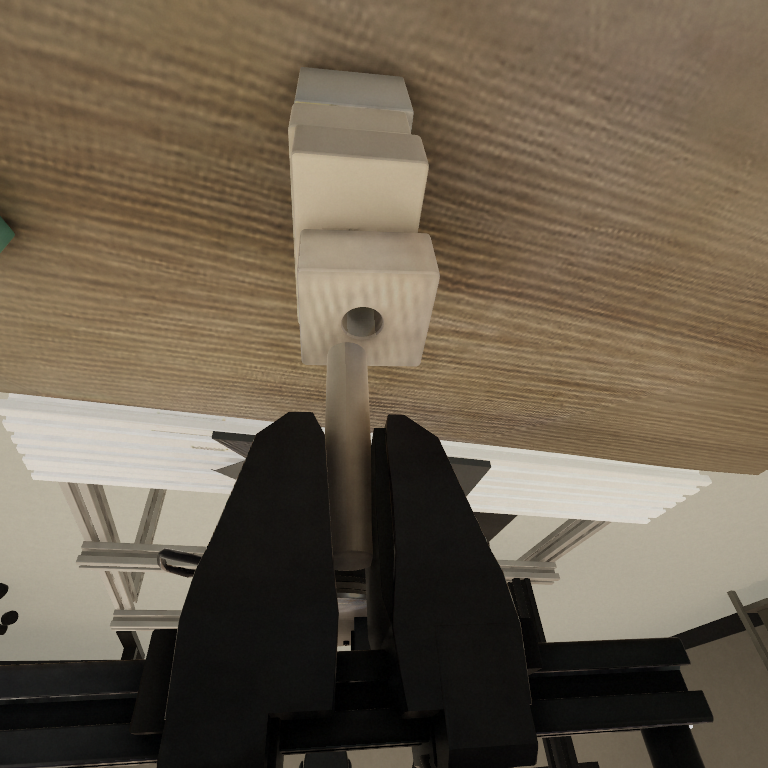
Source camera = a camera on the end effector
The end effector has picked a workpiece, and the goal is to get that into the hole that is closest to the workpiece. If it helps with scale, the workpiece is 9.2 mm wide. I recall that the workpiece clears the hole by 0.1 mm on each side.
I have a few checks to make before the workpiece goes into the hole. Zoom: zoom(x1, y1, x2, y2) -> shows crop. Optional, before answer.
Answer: zoom(200, 300, 430, 530)
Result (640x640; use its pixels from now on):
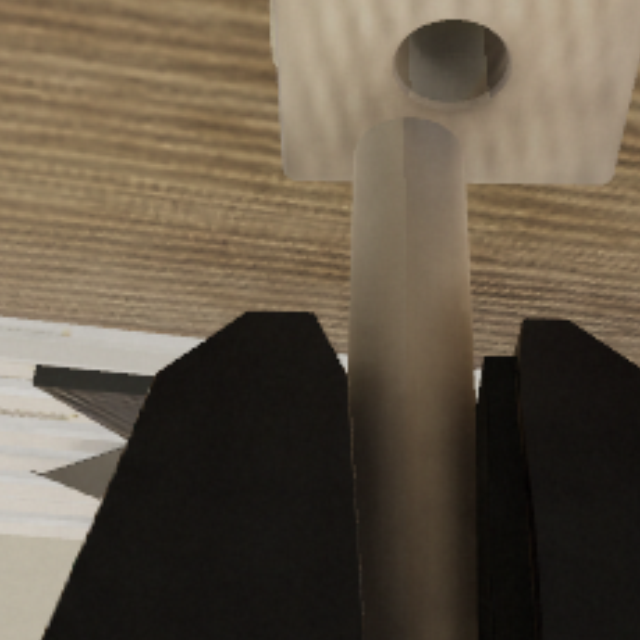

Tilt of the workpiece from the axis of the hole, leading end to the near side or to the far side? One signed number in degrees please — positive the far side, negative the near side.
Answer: -1

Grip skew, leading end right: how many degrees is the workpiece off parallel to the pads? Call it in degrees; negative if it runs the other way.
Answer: 0

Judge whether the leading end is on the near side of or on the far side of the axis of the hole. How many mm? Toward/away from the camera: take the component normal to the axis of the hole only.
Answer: 4.9 mm to the far side

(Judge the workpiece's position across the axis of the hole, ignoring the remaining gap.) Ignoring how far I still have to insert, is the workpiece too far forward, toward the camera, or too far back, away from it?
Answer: It's too far back.
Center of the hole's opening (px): [452, 68]
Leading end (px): [409, 154]
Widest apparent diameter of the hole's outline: 115 px
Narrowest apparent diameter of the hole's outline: 86 px
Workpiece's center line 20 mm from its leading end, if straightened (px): [412, 348]
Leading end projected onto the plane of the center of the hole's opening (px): [408, 112]
